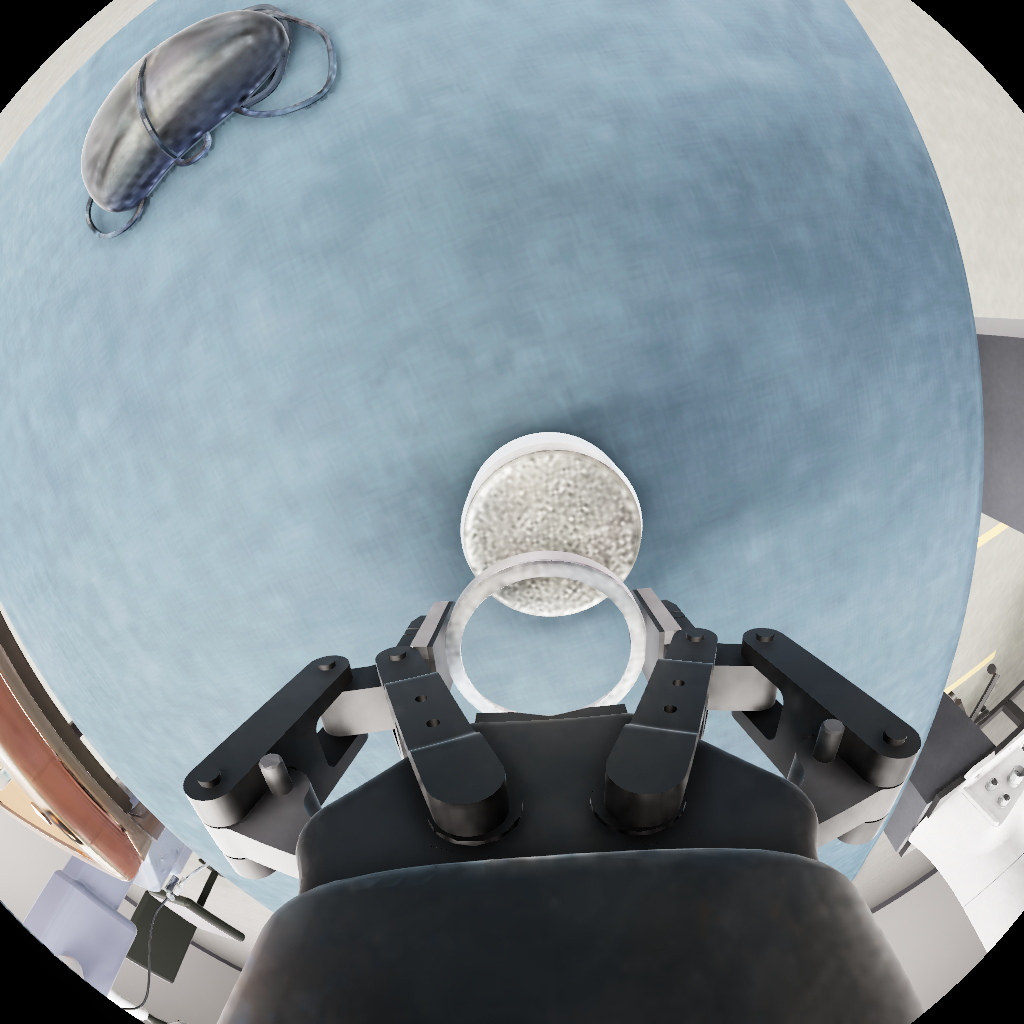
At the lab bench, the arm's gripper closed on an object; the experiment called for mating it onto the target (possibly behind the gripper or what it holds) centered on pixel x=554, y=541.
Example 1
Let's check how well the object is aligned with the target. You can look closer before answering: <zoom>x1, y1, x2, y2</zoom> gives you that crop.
<zoom>320, 290, 840, 810</zoom>
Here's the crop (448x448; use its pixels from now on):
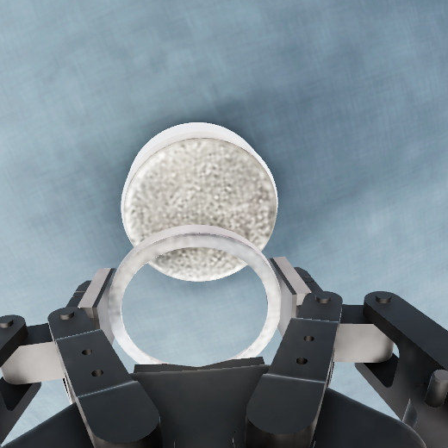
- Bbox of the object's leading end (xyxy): [110, 224, 276, 367]

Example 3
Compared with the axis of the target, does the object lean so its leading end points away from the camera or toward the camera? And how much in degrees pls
5.1 deg away

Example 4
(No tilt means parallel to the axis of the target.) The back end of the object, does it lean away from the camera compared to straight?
No

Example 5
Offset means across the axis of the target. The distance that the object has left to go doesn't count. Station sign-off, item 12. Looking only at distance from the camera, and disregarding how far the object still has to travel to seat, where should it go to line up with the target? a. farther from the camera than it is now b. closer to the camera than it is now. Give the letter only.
b
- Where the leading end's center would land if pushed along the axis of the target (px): x=193, y=289

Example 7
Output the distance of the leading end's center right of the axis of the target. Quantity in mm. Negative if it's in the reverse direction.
-7

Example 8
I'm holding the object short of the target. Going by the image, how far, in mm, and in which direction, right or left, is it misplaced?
7 mm, left
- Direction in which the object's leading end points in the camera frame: [0.03, -0.24, 0.97]
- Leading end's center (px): x=194, y=303
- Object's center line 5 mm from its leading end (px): x=194, y=310
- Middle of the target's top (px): x=201, y=216
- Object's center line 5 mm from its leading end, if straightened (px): x=195, y=311
